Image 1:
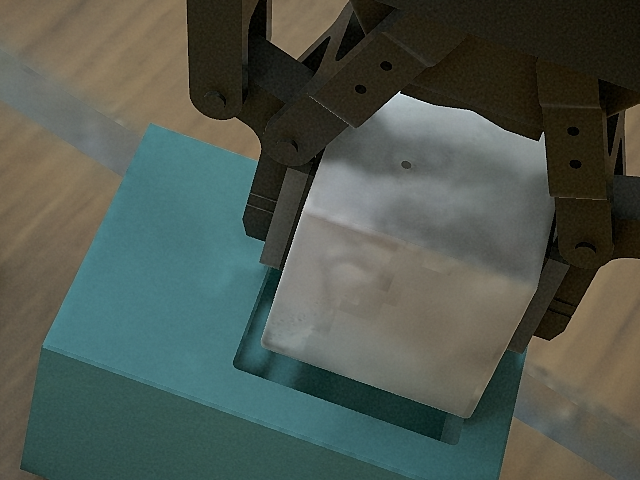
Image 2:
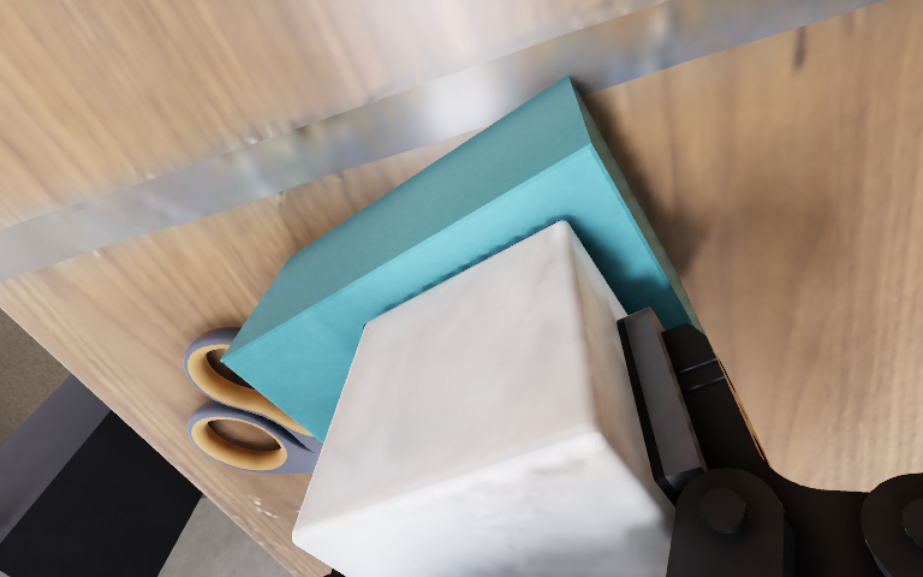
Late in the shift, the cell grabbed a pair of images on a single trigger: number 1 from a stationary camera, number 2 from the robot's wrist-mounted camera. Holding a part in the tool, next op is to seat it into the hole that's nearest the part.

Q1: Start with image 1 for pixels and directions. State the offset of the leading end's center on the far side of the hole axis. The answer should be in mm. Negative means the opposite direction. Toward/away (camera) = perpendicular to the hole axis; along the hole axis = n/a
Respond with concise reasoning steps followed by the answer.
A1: Image 1: leading end at [388, 303], hole at [371, 319]
Image 2: leading end at [518, 350], hole at [518, 356]
Let g be the gap along the axis, d the offset away from image 1's camera, and s the offset to the right in image 1
s ≈ 2.5 mm
In image 1 it looks 5.4 mm out along the axis: 0.65 g + 0.76 d = 5.4
In image 2 it looks -1.6 mm out along the axis: 0.69 g - 0.65 d - 0.33 s = -1.6
Solving: g = 3.1 mm, d = 4.5 mm
Answer: 4.5
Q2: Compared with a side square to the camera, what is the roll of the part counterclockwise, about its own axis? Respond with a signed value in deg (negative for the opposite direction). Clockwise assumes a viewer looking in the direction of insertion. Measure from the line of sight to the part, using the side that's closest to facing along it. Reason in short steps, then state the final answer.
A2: Across its leading end, its midline runs from [287, 268] to [489, 338]
Square to the camera, that would run from [289, 262] to [488, 344]
So it's rolled about 4° counterclockwise
Answer: 4
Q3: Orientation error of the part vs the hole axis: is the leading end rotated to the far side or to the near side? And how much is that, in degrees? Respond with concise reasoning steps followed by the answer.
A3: If it were straight, the part would be seen about 41° from end-on
It's seen about 40° from end-on
Its rear end leans 41 - 40 = 1° to the near side, so its leading end points to the far side
Answer: Far side, 1°
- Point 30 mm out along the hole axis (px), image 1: [402, 243]
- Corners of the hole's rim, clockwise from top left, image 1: [292, 203], [498, 276], [457, 447], [230, 366]
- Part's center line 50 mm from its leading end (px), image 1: [441, 173]
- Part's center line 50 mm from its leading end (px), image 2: [520, 560]
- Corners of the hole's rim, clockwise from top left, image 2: [360, 326], [564, 217], [672, 385], [485, 452]
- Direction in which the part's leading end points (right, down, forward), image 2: [0.08, -0.60, 0.79]
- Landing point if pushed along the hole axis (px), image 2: [518, 341]
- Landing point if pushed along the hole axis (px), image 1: [385, 311]
